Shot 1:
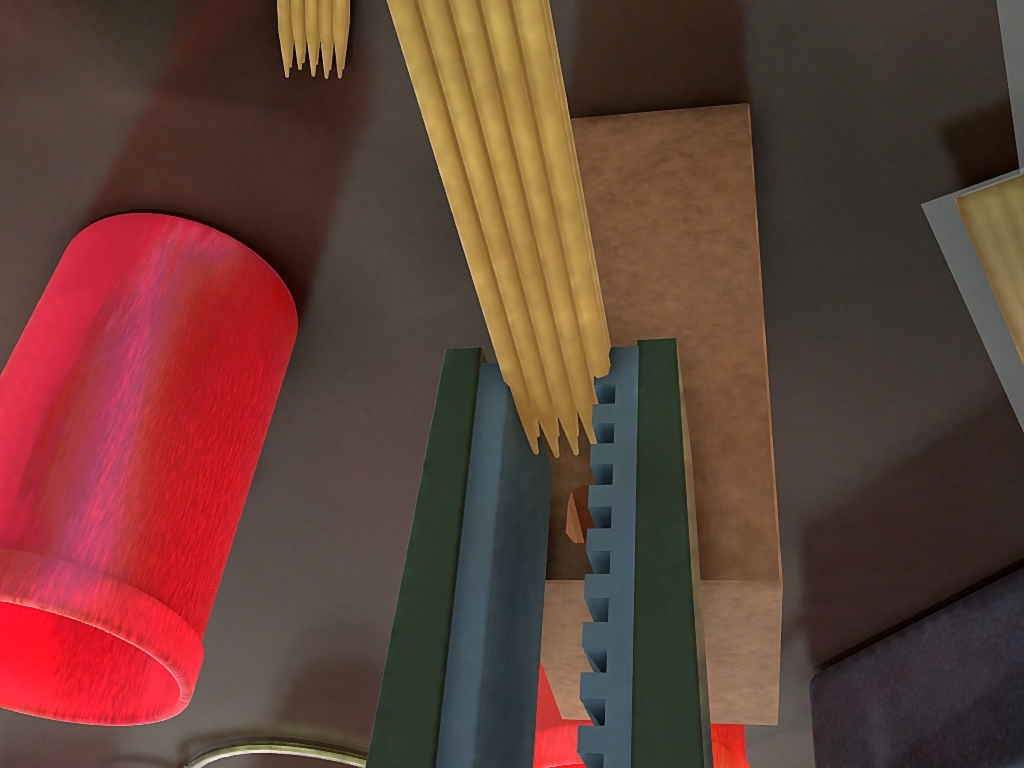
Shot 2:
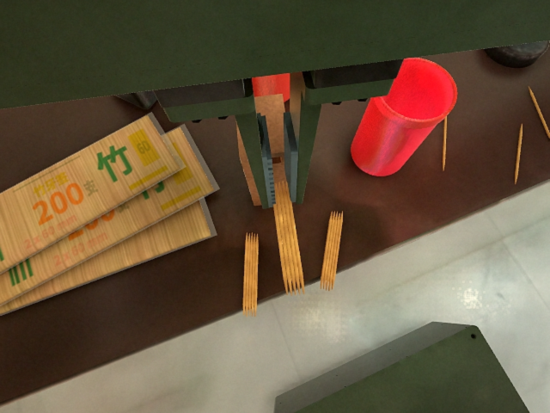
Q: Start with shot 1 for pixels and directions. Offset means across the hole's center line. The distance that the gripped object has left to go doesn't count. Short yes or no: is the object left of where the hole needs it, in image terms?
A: Yes
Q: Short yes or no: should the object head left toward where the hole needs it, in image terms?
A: No
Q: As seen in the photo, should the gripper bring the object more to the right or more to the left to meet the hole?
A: It should bring it more to the right.
